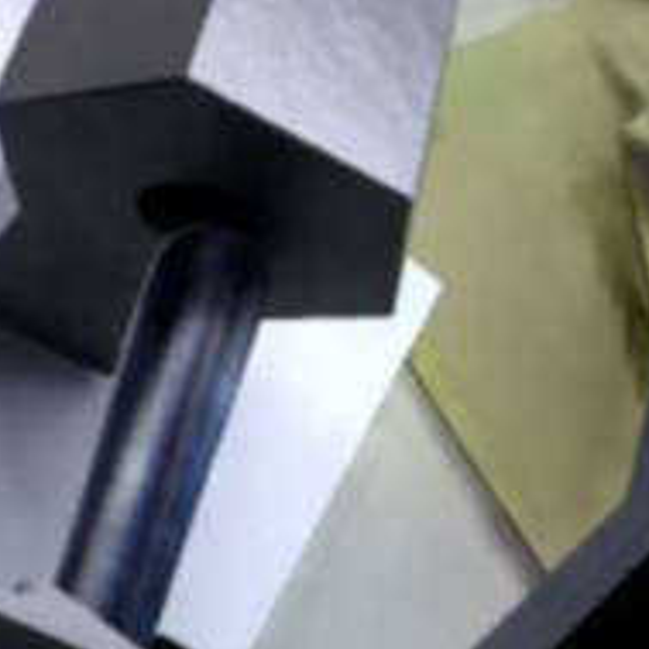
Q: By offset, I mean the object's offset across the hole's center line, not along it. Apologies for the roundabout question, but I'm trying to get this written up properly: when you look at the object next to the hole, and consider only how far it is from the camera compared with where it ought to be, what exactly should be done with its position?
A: Move it closer to the camera
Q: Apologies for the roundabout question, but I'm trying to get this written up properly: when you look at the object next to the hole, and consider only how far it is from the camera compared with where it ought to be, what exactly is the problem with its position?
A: It's too far from the camera
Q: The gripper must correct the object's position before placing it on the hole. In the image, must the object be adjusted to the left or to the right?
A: To the left
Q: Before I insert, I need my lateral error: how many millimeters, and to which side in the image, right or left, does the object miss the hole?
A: 4.1 mm, right
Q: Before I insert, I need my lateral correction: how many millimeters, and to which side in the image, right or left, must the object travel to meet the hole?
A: 4.1 mm, left
